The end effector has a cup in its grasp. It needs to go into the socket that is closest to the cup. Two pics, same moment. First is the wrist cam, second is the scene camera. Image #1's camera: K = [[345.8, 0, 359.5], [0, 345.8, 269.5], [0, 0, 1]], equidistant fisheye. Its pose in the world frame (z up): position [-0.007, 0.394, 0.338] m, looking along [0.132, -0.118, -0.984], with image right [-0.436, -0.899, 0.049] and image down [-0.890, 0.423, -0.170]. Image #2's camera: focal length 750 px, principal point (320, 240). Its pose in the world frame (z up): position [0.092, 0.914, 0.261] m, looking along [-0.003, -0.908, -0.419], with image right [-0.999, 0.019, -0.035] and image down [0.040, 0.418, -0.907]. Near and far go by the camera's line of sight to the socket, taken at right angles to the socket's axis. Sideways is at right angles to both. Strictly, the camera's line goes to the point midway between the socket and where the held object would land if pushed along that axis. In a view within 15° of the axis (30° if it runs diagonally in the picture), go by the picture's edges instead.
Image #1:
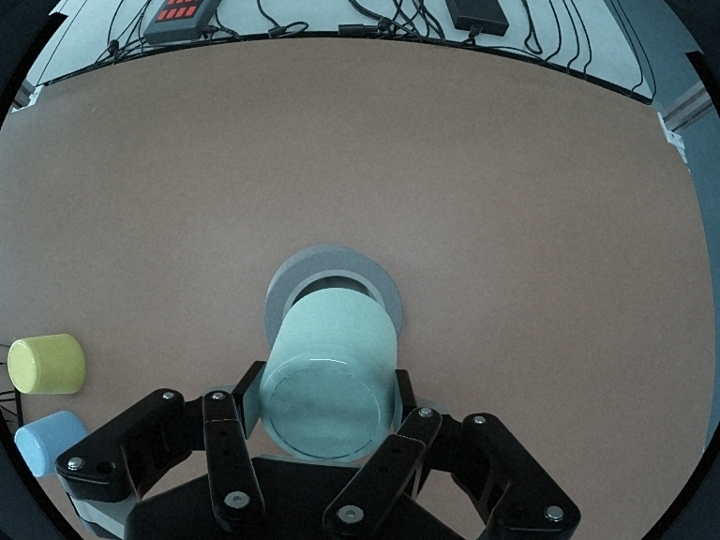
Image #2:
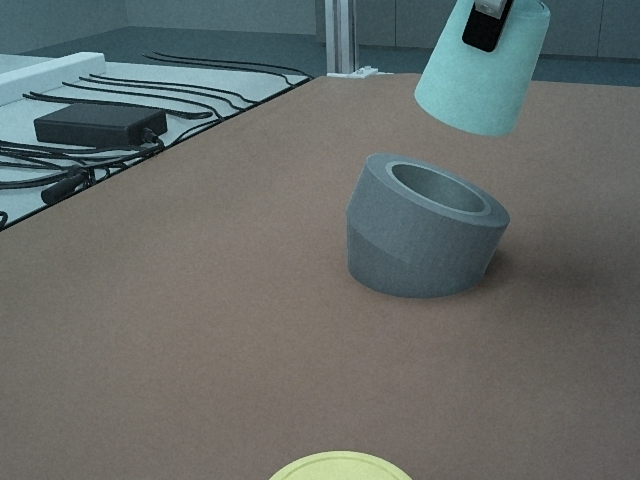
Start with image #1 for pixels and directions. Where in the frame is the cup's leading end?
(337, 345)
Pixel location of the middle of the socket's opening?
(335, 321)
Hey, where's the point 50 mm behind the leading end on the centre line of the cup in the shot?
(330, 383)
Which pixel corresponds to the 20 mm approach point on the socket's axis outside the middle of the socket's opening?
(339, 329)
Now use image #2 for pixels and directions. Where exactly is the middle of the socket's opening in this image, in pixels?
(438, 187)
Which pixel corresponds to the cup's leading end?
(464, 108)
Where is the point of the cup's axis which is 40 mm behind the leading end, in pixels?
(485, 55)
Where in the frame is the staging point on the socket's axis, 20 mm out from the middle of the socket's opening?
(449, 163)
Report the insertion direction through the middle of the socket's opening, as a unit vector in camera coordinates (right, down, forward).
[-0.34, 0.86, 0.39]
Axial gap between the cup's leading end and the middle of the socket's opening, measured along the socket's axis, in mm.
61.6 mm
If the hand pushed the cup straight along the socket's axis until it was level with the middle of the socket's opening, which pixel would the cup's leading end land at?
(429, 186)
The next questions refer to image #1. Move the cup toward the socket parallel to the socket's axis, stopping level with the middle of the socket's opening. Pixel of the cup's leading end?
(325, 315)
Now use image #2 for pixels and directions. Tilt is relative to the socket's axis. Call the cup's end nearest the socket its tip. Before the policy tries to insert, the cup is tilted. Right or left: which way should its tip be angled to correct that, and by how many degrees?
Left, 2.4 degrees
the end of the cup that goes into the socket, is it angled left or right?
right
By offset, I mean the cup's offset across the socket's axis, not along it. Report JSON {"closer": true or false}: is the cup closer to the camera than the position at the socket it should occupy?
{"closer": true}
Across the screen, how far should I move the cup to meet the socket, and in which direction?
6.2 mm to the right
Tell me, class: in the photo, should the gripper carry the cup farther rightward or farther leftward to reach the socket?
It should carry it farther rightward.
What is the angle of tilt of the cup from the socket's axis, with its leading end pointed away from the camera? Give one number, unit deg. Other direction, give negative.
12.7
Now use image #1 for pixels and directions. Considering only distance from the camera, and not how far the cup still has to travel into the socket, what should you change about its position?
Move it farther from the camera
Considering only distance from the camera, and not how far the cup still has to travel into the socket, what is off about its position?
It is too close to the camera
